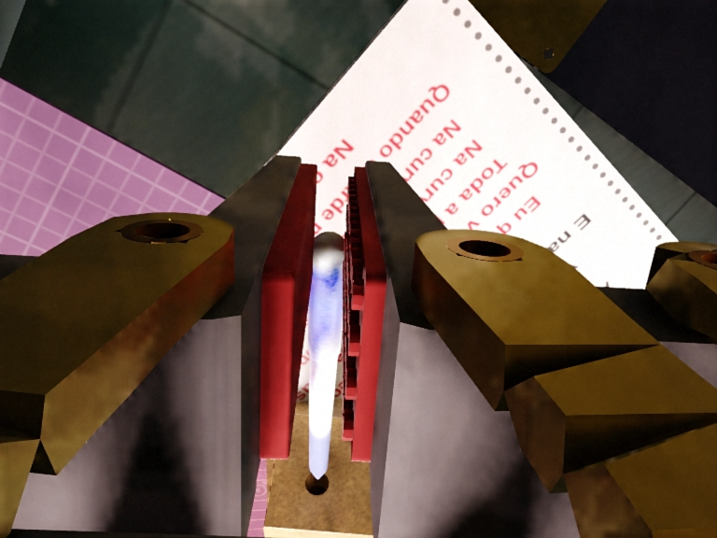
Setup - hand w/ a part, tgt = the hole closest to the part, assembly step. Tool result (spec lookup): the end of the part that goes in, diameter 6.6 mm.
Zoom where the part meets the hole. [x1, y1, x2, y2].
[270, 430, 370, 530]
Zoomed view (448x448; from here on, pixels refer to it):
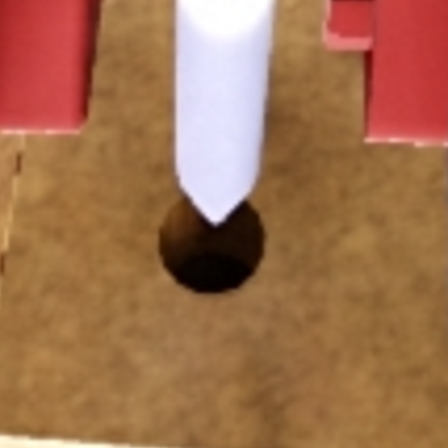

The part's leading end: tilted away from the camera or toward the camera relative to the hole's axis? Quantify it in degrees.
8 degrees away

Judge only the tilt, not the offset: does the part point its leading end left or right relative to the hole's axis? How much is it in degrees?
1 degree left

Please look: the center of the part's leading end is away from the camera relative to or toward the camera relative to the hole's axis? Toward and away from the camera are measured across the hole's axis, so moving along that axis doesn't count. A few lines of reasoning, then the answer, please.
Leading end at (215, 213), hole at (212, 240)
Gap along the axis ≈ 2.7 mm
Pushed straight in, it lands at (215, 226)
Its miss has a component of 14.7 px away from the camera
Scale that way ≈ 11.08 px/mm
Offset = 14.7 / 11.08 = 1.3 mm
Answer: away

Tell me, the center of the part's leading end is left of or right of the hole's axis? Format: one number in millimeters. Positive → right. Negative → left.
0.3

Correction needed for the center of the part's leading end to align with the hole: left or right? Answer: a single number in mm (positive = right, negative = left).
-0.3

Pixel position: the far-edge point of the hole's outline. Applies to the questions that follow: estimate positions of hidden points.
(211, 188)

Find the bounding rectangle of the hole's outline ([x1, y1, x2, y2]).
[157, 188, 266, 294]

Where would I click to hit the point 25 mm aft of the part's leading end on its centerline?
(219, 123)

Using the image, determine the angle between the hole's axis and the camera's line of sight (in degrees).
23

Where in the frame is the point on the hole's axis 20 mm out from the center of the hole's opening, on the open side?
(211, 141)

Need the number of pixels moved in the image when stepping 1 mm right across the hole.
11.4

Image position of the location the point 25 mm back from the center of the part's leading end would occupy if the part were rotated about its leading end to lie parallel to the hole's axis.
(215, 83)

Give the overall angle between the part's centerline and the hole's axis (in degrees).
8
